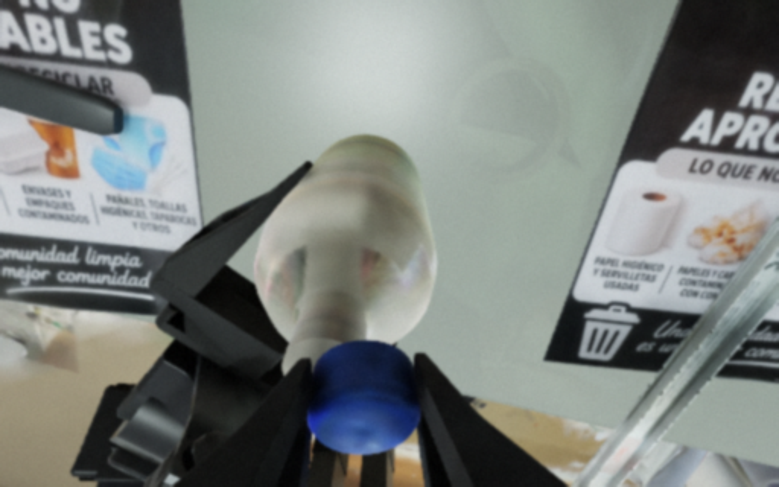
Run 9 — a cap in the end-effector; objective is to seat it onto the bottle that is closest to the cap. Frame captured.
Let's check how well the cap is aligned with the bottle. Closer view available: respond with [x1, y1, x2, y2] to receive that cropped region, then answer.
[280, 207, 560, 487]
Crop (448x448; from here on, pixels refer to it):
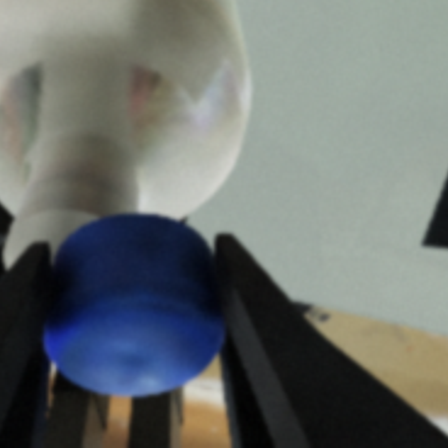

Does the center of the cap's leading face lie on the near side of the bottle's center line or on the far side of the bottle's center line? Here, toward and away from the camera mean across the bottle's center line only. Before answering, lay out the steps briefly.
Leading end at (134, 269), bottle at (68, 261)
Gap along the axis ≈ 4.8 mm
Pushed straight on, it lands at (136, 250)
Its miss has a component of 21.3 px to the near side
Scale that way ≈ 4.12 px/mm
Offset = 21.3 / 4.12 = 5.2 mm
Answer: Near side

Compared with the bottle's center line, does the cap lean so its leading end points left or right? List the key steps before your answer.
Leading end at (134, 269)
10 mm back along its center line: (135, 321)
If it were straight, that would be at (129, 316)
The difference has a component of 6.8 px right
At about 6.21 px/mm, that's 6.8 / 6.21 = 1.1 mm
Its back end leans asin(1.1 / 10) = 6° that way, so its leading end points left
Answer: Left

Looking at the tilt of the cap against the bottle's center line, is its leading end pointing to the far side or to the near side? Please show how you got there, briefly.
If it were straight, the cap would be seen about 45° from end-on
It's seen about 51° from end-on
Its back end leans 51 - 45 = 6° to the far side, so its leading end points to the near side
Answer: Near side

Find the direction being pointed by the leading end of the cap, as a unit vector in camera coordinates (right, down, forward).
[-0.07, -0.53, 0.85]
